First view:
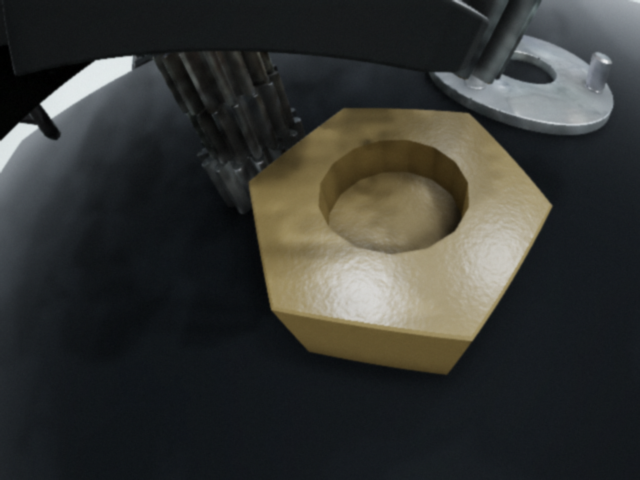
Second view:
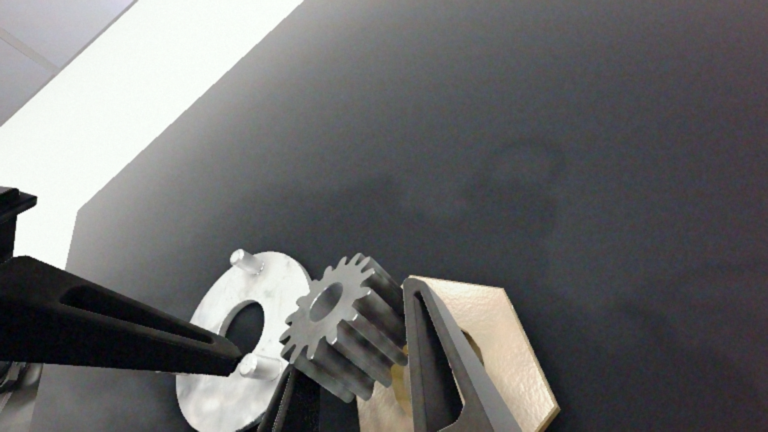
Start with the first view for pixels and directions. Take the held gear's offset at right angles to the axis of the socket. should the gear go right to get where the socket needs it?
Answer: no
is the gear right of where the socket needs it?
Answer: yes
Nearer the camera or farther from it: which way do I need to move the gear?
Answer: Nearer the camera.
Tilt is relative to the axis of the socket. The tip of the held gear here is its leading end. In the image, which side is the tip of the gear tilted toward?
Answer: Left
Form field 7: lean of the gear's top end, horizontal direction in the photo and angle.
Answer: Right, 25°
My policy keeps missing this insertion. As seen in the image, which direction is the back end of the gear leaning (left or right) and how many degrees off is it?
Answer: Right, 25 degrees
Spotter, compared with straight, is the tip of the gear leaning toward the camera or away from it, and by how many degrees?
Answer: Toward the camera, 7°
